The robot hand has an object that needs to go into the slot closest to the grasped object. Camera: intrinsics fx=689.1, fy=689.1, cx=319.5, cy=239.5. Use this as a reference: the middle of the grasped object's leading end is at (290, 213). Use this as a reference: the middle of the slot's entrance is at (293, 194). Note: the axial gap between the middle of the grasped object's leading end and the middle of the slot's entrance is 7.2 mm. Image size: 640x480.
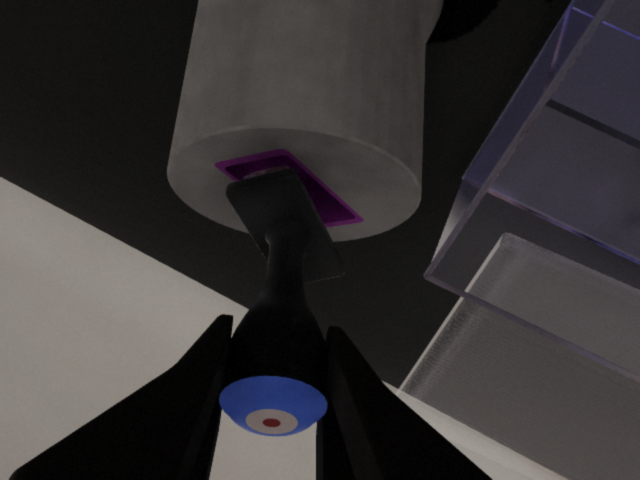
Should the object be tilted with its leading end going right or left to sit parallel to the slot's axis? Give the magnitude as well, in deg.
Right, 0.7°
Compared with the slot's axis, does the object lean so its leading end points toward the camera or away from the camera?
Away
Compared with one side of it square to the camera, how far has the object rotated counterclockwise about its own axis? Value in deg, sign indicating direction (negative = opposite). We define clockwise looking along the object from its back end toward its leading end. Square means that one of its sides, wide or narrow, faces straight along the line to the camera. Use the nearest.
25.2
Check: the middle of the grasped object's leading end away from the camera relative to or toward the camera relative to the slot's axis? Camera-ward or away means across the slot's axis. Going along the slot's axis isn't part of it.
Toward
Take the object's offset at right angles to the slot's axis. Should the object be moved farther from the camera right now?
Yes
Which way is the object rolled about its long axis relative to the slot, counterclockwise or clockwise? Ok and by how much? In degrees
Clockwise, 8.1°
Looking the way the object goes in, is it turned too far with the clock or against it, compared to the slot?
With it
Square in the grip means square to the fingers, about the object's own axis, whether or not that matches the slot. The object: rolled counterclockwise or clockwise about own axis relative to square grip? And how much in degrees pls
Counterclockwise, 28.2°
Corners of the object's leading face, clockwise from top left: (242, 173), (288, 161), (333, 248), (291, 257)
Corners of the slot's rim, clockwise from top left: (222, 167), (286, 154), (357, 218), (300, 227)
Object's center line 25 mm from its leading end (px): (283, 287)
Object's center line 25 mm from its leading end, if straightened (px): (280, 303)
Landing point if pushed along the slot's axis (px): (293, 188)
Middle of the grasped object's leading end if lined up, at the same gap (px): (291, 218)
